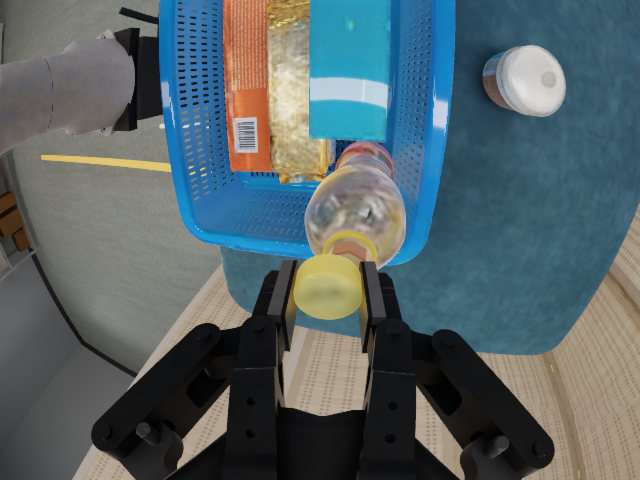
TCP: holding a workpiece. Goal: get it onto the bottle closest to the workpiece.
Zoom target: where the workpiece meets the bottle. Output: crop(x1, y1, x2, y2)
crop(270, 210, 390, 330)
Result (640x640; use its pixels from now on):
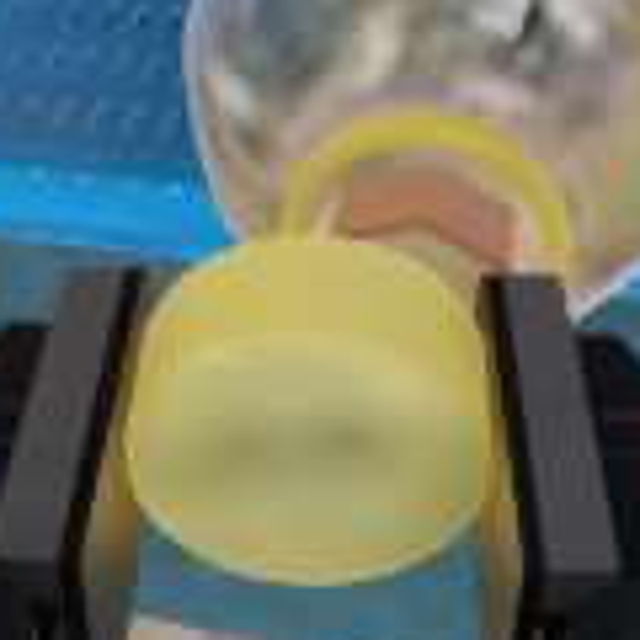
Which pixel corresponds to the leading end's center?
x=314, y=360
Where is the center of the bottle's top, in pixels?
x=407, y=322
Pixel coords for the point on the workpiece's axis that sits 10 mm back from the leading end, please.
x=308, y=445
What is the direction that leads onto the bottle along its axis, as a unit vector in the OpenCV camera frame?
[0.20, -0.50, 0.84]
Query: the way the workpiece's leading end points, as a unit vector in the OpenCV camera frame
[0.07, -0.59, 0.80]
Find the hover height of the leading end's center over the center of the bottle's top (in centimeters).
1.52 cm
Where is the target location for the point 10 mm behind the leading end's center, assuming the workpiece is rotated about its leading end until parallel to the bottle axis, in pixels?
x=292, y=435
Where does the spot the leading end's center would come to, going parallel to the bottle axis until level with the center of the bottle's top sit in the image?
x=341, y=261
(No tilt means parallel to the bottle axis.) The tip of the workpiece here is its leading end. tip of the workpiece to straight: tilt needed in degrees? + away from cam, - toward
+5°
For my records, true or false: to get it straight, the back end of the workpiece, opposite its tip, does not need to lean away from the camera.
True
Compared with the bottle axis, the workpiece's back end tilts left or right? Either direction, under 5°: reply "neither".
Right
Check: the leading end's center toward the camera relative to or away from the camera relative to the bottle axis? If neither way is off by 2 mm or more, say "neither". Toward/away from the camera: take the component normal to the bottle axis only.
Toward
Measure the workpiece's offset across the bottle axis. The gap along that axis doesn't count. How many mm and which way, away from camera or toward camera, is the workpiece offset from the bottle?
5.1 mm toward the camera.
